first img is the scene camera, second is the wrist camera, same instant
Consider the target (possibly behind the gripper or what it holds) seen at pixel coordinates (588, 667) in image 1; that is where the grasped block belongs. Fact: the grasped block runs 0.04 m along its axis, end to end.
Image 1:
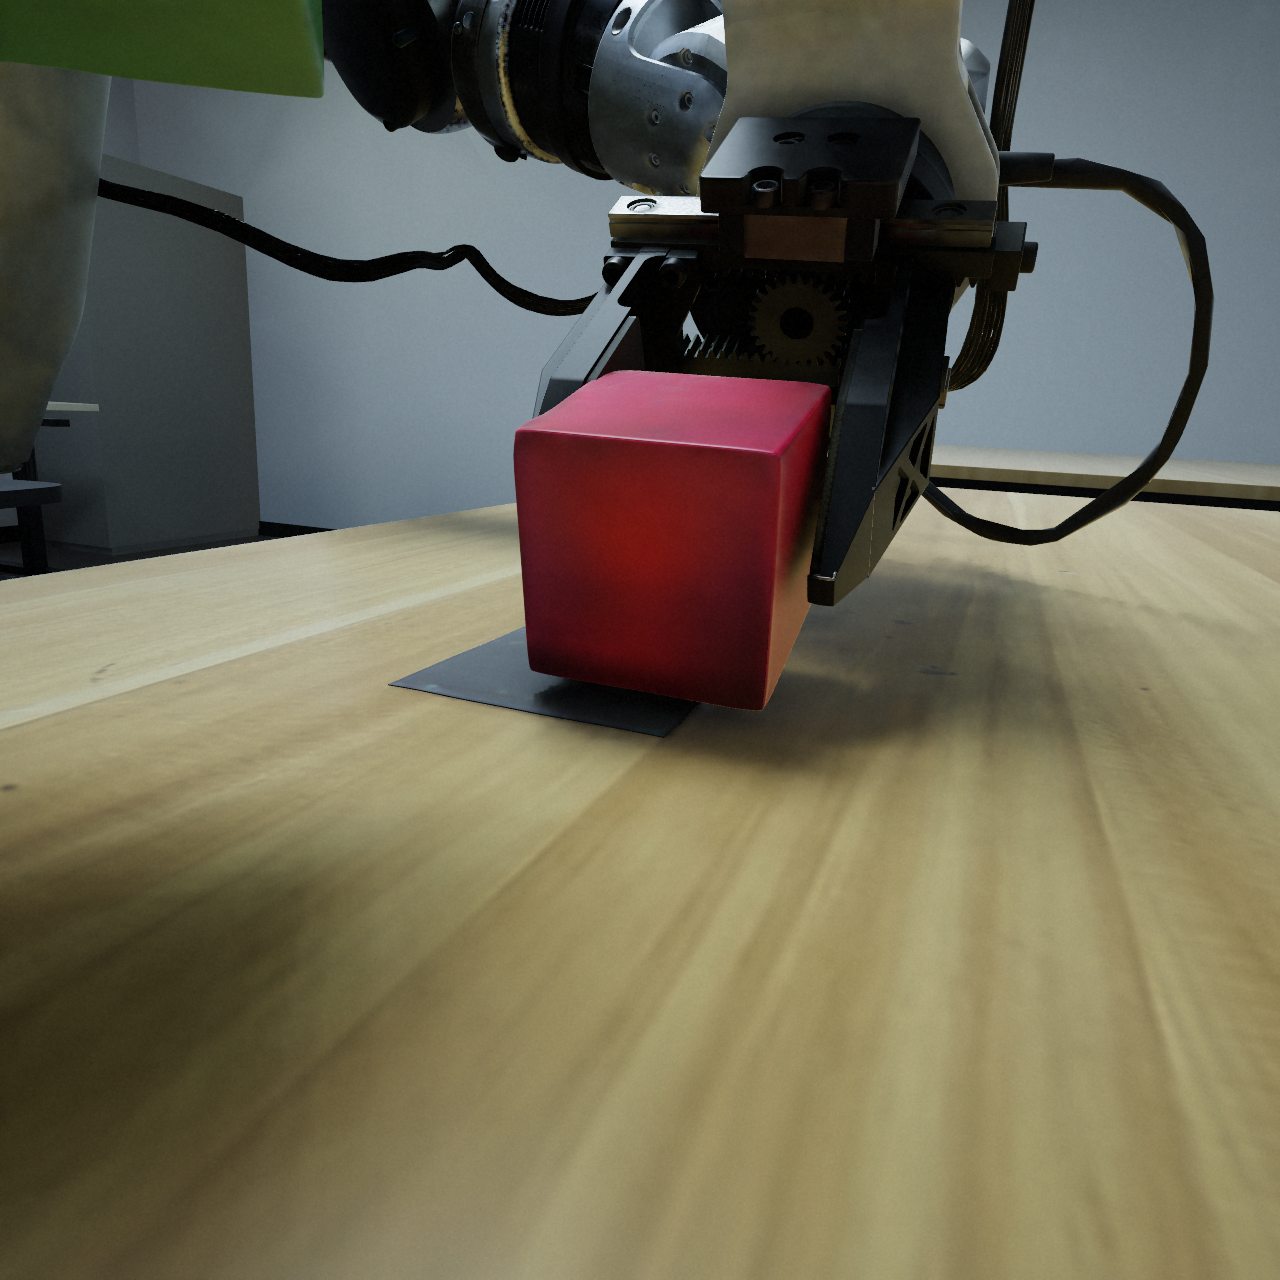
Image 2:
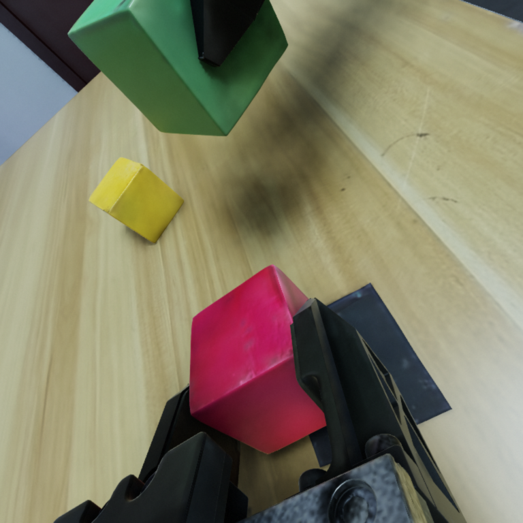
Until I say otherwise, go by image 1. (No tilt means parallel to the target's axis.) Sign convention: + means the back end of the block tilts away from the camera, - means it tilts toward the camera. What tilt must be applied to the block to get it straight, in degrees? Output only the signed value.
+15
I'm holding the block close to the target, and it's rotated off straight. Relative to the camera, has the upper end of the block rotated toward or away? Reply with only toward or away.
toward
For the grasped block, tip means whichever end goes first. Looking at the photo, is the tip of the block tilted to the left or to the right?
To the right.
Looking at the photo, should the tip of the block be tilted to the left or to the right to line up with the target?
To the left.
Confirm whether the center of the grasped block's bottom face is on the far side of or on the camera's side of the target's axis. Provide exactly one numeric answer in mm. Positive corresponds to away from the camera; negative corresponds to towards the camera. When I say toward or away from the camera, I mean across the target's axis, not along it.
-5.7
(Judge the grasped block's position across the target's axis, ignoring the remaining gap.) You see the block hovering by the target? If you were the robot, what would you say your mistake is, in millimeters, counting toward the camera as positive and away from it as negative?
+5.7 mm
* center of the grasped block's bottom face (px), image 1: [679, 635]
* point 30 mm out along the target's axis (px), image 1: [594, 500]
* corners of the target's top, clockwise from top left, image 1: [380, 686], [535, 620], [757, 651], [668, 737]
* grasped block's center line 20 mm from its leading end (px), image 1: [679, 526]
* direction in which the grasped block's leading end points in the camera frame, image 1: [0.02, 0.87, 0.49]
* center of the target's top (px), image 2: [346, 365]
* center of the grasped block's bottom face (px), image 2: [301, 381]
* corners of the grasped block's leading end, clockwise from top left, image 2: [253, 363], [329, 318], [368, 407], [268, 456]
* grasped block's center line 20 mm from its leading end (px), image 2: [272, 358]
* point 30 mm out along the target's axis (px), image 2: [317, 346]
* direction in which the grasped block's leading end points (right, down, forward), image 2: [0.58, 0.60, 0.54]
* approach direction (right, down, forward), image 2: [0.50, 0.44, 0.74]
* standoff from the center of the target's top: 8.2 mm
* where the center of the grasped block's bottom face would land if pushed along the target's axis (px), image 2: [310, 385]
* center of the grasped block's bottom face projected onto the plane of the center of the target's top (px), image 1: [676, 680]
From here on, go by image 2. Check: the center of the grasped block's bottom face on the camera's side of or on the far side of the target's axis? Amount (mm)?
10.2 mm to the far side
